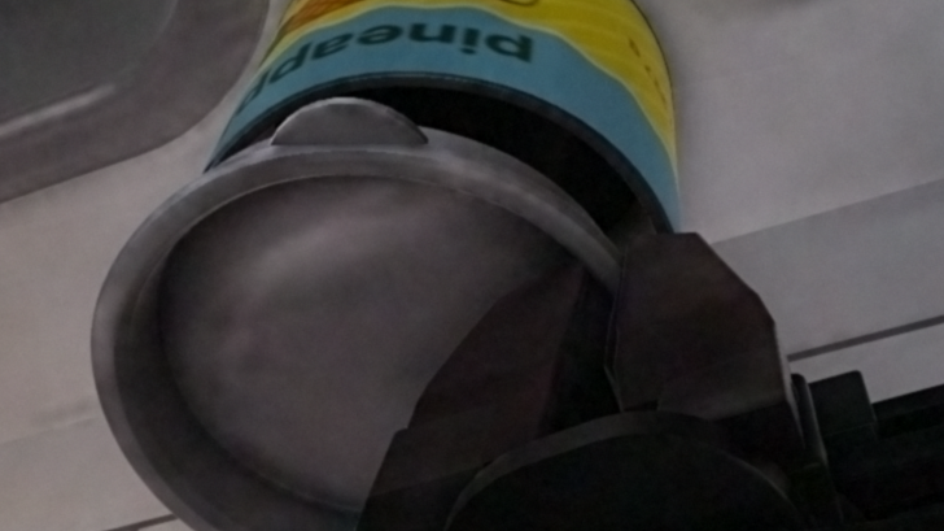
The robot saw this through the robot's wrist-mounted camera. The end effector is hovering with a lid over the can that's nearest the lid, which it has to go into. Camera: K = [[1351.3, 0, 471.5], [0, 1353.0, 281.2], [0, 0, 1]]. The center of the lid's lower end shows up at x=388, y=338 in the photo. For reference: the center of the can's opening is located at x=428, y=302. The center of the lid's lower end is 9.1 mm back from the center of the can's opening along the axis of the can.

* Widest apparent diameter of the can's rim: 480 px
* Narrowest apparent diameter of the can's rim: 384 px
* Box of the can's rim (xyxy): [194, 87, 668, 477]
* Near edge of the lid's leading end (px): x=432, y=124
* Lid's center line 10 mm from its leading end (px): x=379, y=391
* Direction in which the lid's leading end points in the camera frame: [0.06, -0.58, 0.81]
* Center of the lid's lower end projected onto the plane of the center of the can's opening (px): x=399, y=293
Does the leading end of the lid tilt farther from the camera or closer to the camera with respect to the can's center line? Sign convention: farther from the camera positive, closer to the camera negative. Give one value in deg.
0
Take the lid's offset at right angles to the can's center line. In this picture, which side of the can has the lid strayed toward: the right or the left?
It has strayed toward the left.
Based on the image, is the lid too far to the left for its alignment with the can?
Yes
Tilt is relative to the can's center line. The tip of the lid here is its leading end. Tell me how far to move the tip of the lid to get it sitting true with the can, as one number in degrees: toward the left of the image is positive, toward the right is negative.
-2°
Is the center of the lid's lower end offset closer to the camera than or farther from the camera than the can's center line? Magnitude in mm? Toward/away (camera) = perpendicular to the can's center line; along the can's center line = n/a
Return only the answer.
0.4 mm closer
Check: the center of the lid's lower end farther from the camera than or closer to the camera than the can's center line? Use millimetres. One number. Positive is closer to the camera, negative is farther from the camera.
0.4
